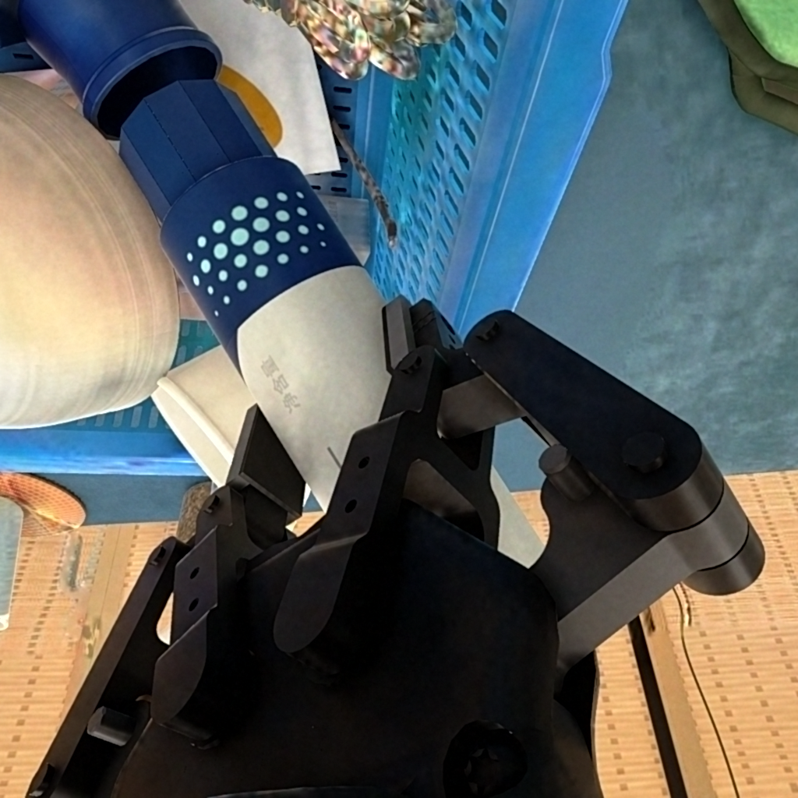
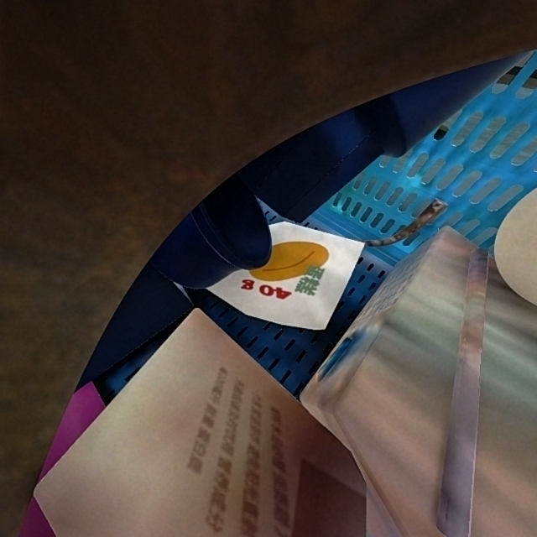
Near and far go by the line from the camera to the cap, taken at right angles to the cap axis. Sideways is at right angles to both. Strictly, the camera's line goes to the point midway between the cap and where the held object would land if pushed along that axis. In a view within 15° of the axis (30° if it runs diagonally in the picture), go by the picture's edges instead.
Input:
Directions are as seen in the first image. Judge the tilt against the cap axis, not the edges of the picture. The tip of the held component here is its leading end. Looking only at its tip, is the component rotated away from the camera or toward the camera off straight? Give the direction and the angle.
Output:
Away from the camera, 17°
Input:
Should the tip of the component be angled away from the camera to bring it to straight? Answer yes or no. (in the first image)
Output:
no
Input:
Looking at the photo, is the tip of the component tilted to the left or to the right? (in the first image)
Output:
To the right.
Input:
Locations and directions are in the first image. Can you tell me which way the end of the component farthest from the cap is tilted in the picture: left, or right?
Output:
Left
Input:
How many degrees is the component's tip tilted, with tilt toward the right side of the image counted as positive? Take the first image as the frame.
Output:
2°
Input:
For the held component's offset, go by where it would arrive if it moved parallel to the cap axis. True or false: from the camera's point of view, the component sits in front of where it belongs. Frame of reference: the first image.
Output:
True
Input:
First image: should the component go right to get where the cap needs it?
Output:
yes
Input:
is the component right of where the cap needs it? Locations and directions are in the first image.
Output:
no
